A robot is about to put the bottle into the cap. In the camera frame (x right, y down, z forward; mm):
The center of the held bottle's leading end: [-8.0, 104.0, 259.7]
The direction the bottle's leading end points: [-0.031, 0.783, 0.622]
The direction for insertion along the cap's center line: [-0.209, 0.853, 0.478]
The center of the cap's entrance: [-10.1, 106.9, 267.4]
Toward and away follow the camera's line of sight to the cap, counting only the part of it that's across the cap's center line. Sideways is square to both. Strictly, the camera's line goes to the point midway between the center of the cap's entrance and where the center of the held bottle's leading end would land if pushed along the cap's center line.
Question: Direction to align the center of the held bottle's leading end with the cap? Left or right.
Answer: Left
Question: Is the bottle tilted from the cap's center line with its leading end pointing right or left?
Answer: Right
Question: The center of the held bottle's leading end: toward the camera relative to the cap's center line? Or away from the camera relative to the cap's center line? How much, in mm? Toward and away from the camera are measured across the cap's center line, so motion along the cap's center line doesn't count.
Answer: Toward, 5.1 mm
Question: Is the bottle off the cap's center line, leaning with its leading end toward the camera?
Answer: No
